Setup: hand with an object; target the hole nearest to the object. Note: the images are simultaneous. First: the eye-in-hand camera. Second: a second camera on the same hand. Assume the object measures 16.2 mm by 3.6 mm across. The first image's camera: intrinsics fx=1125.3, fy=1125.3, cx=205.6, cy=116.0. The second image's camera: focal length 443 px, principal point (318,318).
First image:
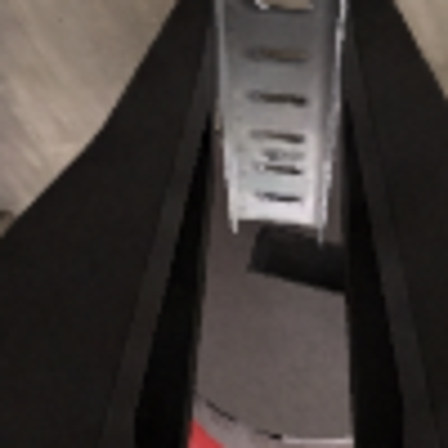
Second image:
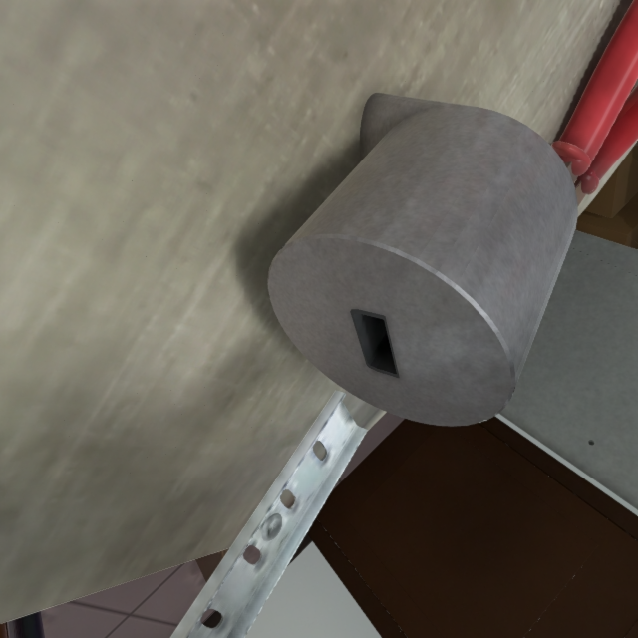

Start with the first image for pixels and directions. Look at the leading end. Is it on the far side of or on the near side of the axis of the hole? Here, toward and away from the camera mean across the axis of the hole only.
Far side

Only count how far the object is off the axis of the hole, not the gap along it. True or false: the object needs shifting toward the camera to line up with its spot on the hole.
True

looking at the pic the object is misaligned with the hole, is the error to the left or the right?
to the left

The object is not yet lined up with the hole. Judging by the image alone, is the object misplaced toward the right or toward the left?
Toward the left

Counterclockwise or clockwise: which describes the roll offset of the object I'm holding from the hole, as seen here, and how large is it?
Counterclockwise, 8°.

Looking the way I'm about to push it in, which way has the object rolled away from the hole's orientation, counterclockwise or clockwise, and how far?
Counterclockwise, 8°.

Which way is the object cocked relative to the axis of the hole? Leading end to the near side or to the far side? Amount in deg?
Near side, 2°

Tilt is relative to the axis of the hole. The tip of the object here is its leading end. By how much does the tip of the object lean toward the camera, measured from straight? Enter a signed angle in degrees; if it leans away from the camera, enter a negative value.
2°

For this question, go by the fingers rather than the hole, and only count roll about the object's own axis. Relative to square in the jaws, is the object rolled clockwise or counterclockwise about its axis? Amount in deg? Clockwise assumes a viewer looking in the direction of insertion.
Clockwise, 5°

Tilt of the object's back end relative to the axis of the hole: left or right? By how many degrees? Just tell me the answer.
Left, 1°

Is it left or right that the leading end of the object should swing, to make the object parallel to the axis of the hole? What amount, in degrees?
Left, 1°
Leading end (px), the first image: (278,228)
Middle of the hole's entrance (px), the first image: (314,262)
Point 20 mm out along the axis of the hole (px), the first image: (320,233)
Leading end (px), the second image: (351,410)
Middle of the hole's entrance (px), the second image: (375,344)
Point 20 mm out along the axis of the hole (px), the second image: (336,406)
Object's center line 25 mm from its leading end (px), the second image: (294,501)
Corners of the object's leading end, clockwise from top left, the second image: (333,389), (345,393), (367,430), (356,426)
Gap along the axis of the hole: 16 mm
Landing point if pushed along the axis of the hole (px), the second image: (380,362)
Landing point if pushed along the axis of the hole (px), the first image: (276,252)

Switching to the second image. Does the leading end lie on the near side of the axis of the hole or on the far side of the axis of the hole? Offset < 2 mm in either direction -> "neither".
Far side

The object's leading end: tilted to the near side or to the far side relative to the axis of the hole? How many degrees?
Near side, 2°

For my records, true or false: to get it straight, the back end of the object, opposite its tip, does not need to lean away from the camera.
True
